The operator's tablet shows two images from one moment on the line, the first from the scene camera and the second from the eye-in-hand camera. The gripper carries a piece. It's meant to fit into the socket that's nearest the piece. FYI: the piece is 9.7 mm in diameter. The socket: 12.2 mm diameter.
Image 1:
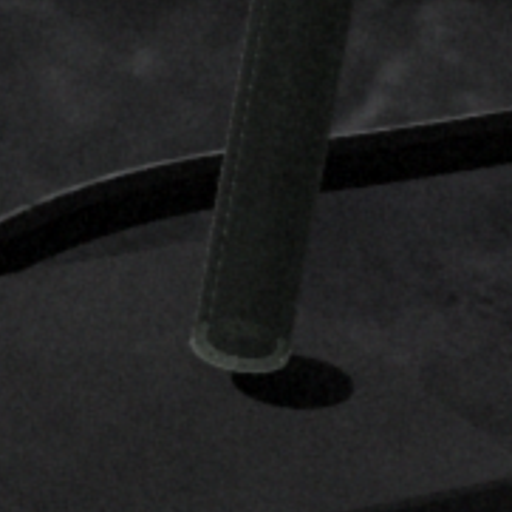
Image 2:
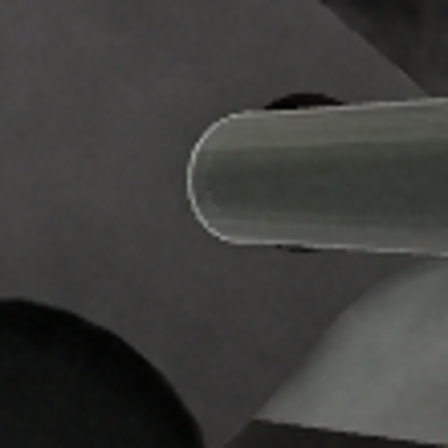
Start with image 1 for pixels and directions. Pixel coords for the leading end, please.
(239, 349)
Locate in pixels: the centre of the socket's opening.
(292, 381)
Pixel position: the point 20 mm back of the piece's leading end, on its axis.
(273, 165)
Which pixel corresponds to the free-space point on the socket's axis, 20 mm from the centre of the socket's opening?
(313, 193)
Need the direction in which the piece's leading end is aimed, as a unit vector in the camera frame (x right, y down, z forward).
[-0.14, 0.89, 0.43]
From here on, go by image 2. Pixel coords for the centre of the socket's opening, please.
(305, 171)
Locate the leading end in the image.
(246, 177)
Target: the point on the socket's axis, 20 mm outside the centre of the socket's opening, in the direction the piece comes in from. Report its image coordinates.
(387, 170)
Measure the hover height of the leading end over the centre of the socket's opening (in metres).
0.002
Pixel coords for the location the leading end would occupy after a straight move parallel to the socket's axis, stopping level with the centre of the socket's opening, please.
(238, 177)
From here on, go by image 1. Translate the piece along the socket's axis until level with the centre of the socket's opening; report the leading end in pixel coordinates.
(237, 370)
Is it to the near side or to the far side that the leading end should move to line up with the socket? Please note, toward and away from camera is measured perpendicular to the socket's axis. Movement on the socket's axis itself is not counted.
near side
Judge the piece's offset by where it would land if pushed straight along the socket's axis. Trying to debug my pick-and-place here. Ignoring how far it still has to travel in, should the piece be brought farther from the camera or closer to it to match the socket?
Closer
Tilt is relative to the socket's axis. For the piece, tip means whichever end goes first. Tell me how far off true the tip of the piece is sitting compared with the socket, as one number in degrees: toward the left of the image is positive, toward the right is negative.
4°
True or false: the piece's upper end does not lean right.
false
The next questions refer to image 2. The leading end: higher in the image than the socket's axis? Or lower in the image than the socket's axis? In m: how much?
0.000 m
